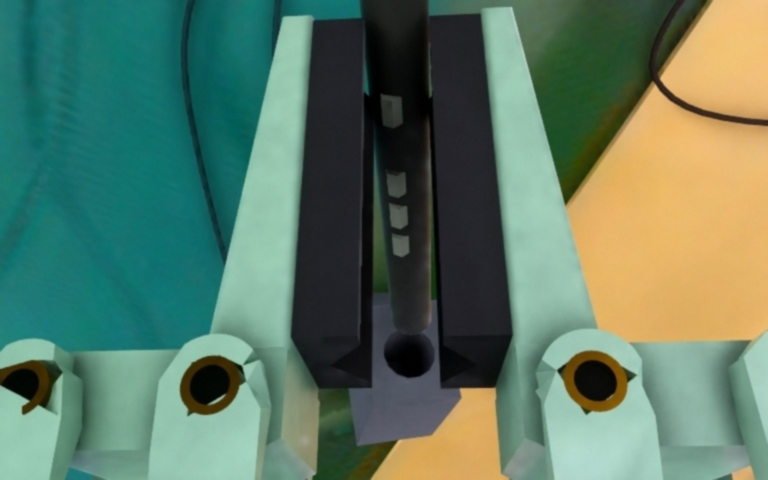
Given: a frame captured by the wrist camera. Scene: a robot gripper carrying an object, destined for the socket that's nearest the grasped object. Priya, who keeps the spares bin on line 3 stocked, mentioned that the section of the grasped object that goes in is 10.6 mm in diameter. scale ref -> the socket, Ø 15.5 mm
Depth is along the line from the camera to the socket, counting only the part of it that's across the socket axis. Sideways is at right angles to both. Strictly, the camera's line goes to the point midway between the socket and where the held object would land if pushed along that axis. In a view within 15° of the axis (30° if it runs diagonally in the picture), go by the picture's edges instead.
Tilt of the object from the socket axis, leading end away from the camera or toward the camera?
toward
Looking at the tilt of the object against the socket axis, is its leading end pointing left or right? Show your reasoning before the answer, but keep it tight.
Leading end at [411, 319]
50 mm back along its center line: [404, 192]
If it were straight, that would be at [455, 218]
The difference has a component of 57.6 px left
At about 4.97 px/mm, that's 57.6 / 4.97 = 11.6 mm
Its back end leans asin(11.6 / 50) = 13° that way, so its leading end points right
=> right
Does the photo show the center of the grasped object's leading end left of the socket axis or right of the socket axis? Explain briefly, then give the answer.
Leading end at [411, 319], socket at [409, 352]
Gap along the axis ≈ 23.3 mm
Pushed straight in, it lands at [397, 351]
Its miss has a component of 10.8 px left
Scale that way ≈ 3.4 px/mm
Offset = 10.8 / 3.4 = 3.2 mm
=> left
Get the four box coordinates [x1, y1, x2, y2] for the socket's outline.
[383, 328, 434, 377]
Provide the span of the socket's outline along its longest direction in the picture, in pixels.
52
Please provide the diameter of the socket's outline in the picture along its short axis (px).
47
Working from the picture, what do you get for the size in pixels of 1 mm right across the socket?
3.4
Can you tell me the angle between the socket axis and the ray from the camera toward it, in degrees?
23
